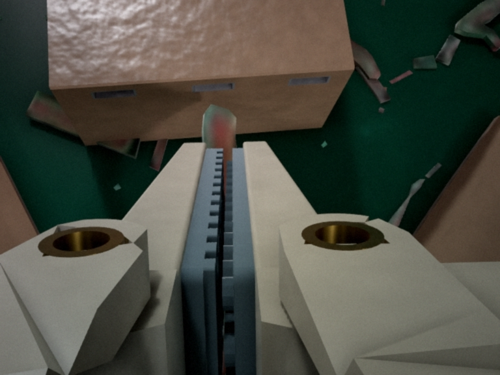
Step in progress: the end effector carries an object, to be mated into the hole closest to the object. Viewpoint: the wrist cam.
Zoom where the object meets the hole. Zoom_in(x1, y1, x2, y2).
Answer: zoom_in(160, 50, 280, 170)
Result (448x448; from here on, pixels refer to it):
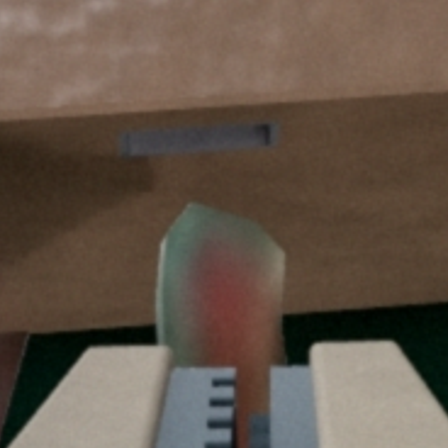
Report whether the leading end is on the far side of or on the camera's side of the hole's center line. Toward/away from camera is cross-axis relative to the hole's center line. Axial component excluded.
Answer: Camera's side
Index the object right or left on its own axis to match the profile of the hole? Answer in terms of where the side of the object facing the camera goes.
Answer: Left
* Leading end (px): [211, 208]
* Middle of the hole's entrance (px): [199, 139]
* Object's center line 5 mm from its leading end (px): [218, 296]
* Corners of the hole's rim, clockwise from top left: [126, 132], [271, 123], [269, 146], [127, 156]
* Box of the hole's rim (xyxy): [126, 123, 271, 156]
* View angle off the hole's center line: 66°
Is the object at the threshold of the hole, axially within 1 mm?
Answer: No
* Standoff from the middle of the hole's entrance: 5 mm
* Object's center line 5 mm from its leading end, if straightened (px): [220, 296]
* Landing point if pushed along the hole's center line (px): [202, 118]
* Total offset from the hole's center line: 3 mm
